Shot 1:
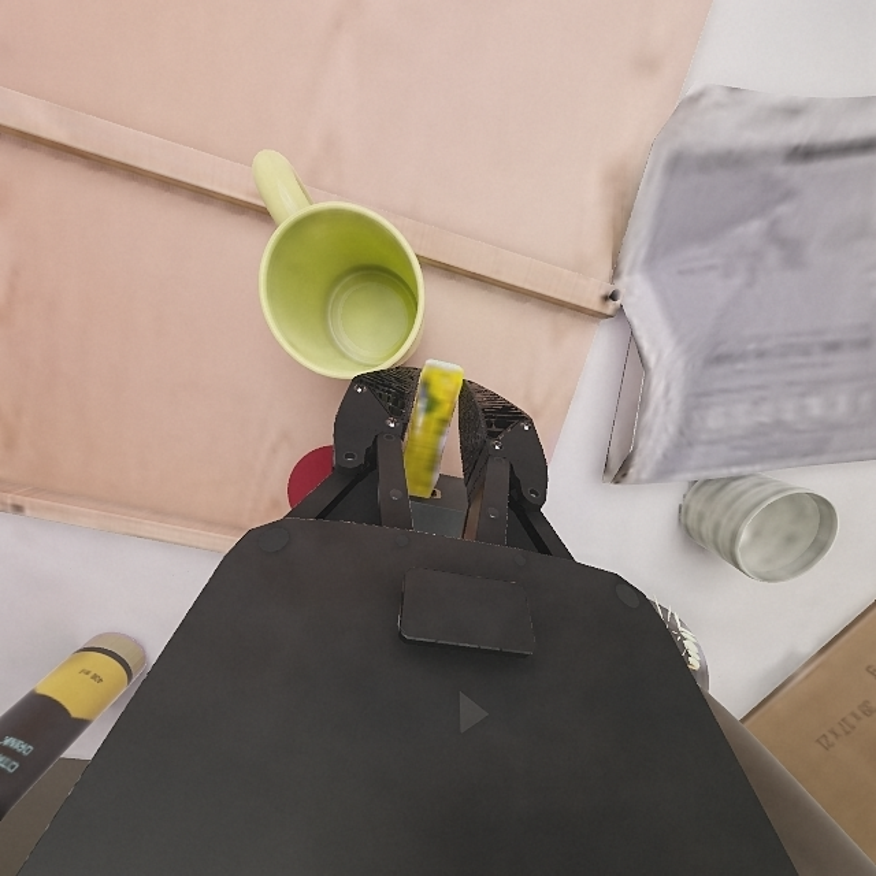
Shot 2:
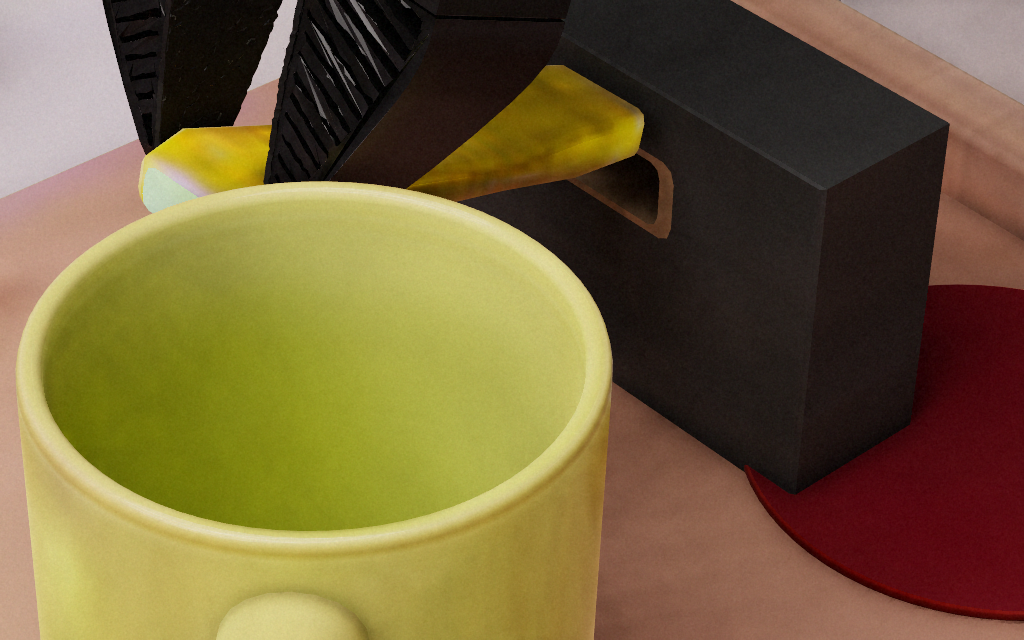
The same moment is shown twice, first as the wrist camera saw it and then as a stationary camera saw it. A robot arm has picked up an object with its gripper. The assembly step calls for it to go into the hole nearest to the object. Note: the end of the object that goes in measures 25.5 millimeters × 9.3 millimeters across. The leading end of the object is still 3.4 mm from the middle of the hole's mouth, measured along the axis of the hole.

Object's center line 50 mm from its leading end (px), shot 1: [429, 430]
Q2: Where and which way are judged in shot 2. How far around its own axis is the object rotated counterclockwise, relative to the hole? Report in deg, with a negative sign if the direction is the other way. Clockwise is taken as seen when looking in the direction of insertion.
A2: 1
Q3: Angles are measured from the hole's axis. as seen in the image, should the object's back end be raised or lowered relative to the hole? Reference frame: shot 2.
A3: it should be lowered.
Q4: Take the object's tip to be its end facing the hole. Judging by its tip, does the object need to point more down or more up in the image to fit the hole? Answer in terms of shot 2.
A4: up
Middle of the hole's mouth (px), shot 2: [600, 162]
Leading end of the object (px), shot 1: [414, 492]
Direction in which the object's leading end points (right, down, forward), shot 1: [-0.22, 0.85, 0.47]
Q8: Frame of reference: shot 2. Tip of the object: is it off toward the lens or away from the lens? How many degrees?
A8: Away from the lens, 11°
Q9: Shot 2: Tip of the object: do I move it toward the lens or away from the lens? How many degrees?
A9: Toward the lens, 11°
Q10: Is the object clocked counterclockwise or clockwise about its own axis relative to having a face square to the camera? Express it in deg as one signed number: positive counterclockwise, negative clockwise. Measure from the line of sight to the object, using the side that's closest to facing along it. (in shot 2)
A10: -32
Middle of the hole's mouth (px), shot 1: [417, 489]
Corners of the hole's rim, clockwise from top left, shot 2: [544, 96], [660, 168], [656, 229], [542, 157]
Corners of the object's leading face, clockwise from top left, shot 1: [399, 485], [430, 491], [429, 499], [397, 493]
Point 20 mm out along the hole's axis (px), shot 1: [423, 464]
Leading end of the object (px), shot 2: [599, 108]
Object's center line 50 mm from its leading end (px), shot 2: [385, 149]
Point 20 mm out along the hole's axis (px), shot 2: [514, 205]
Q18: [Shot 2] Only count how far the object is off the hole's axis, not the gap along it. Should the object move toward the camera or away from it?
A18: away
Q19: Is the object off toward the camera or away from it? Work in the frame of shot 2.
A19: toward
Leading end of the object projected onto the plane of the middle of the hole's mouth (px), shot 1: [413, 497]
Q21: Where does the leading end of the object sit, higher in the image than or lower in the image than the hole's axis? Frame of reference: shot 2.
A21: Higher
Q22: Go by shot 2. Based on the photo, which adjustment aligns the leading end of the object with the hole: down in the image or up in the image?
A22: Down
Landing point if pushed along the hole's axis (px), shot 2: [613, 101]
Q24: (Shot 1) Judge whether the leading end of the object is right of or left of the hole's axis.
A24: Left
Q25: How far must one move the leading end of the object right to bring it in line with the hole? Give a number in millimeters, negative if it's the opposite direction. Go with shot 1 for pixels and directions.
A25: 1.7
